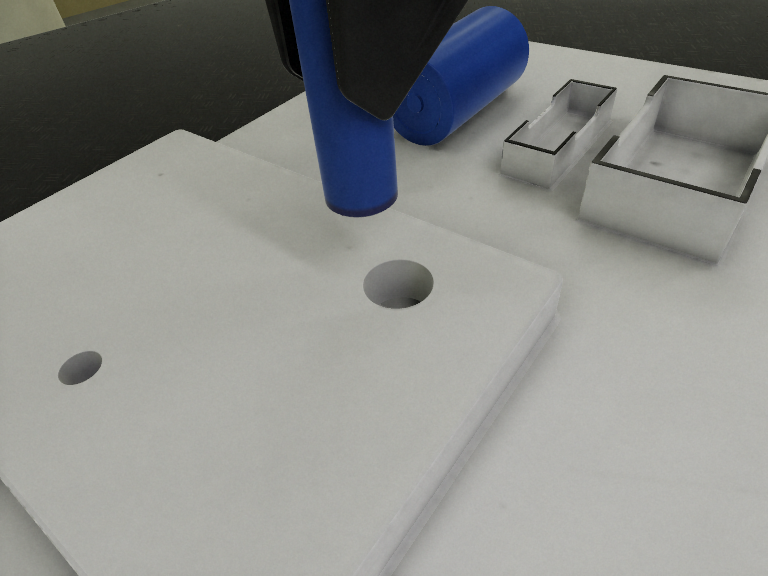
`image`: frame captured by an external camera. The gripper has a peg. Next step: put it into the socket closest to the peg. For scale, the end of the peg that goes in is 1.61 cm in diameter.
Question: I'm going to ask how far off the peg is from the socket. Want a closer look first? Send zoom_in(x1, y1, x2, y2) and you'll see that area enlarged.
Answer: zoom_in(220, 50, 540, 370)
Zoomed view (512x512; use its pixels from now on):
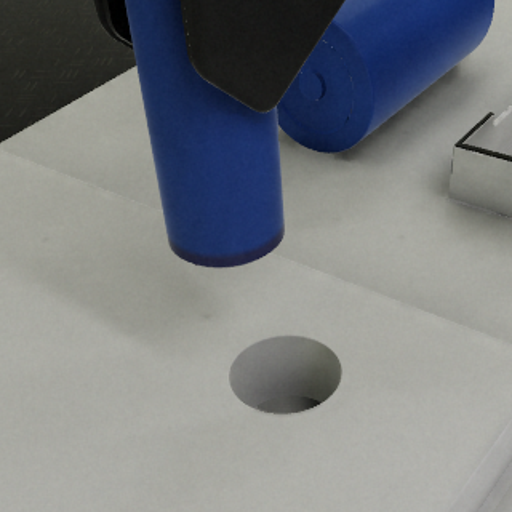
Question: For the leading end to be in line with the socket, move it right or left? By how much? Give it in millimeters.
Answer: 6 mm right
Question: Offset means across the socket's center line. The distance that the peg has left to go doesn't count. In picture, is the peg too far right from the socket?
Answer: No
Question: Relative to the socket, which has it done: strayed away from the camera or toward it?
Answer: away
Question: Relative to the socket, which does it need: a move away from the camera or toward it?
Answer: toward
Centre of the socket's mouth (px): (284, 372)
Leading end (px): (226, 235)
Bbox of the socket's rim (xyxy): [229, 335, 340, 412]
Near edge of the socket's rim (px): (290, 412)
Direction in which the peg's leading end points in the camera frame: [0.07, 0.73, 0.68]
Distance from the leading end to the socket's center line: 8 mm
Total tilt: 1 degree
